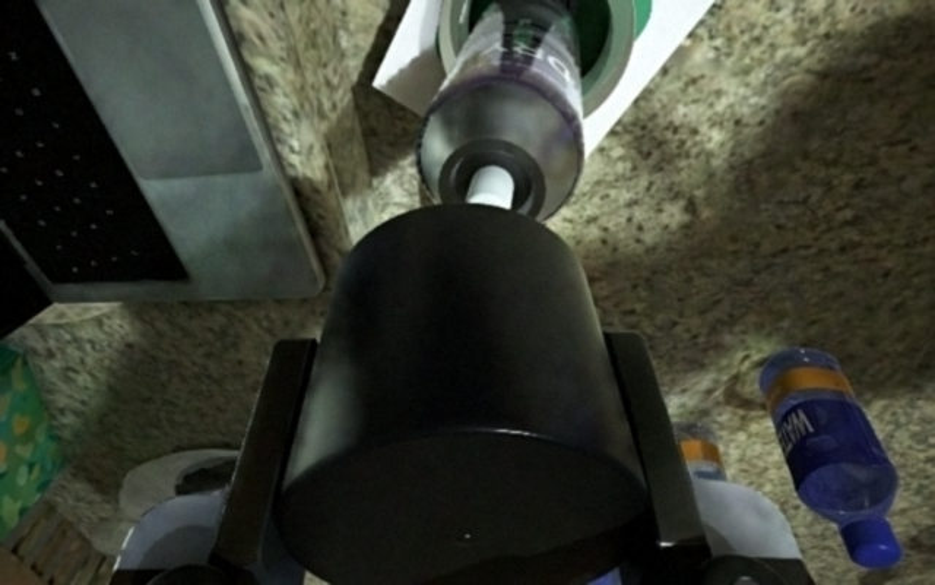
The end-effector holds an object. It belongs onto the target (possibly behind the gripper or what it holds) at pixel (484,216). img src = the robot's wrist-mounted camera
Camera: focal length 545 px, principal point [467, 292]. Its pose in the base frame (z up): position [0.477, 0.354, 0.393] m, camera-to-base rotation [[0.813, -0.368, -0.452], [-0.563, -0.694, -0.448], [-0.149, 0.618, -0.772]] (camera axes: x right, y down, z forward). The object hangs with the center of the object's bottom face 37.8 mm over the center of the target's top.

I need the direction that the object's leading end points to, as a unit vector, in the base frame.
[-0.12, 0.12, -0.99]
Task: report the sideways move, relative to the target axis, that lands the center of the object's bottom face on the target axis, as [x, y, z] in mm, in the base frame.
[0.0, -0.1, 0.0]
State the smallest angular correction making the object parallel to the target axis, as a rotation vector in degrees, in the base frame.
[-7, -7, 0]
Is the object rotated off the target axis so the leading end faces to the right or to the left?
Left
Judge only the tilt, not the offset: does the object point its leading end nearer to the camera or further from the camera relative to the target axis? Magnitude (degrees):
0.2° nearer
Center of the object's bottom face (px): [461, 311]
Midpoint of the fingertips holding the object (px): [461, 357]
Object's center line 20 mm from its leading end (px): [462, 388]
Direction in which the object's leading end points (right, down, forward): [-0.02, -0.65, 0.76]
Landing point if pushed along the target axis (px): [484, 216]
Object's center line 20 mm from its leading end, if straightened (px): [443, 384]
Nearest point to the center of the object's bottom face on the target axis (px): [461, 311]
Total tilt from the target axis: 9.7°
